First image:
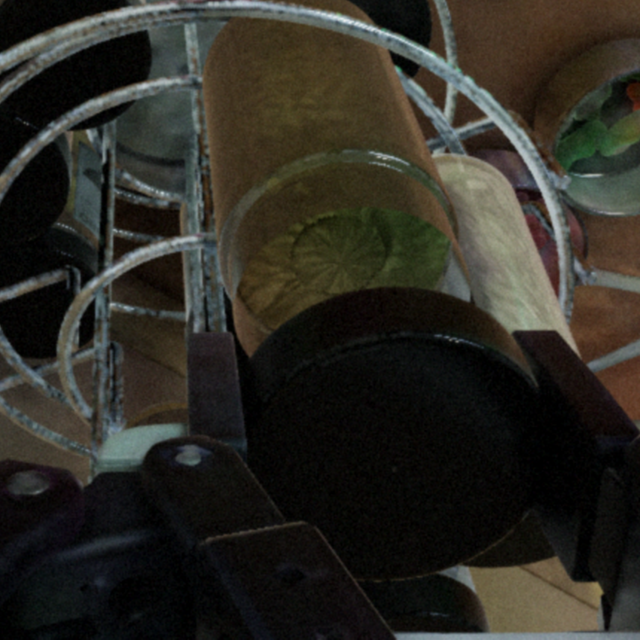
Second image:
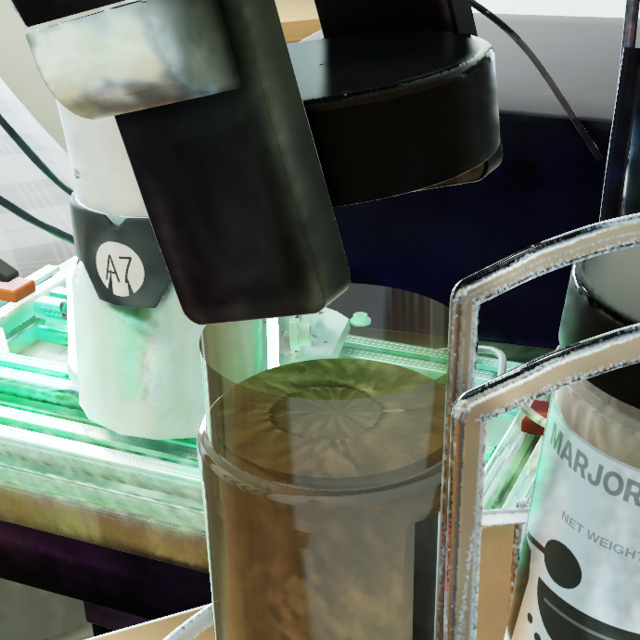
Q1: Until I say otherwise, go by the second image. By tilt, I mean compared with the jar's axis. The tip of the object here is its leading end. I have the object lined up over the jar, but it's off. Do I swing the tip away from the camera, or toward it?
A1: Away from the camera.

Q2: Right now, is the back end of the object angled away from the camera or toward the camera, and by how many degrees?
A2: Away from the camera, 2 degrees

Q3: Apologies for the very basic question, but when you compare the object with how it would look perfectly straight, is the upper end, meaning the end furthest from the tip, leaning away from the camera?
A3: Yes

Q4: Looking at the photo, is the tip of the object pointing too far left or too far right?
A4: It's pointing too far right.

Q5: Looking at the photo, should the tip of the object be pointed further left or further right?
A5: It should be pointed further left.

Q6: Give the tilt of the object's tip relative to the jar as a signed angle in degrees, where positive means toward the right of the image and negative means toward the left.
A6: +6°
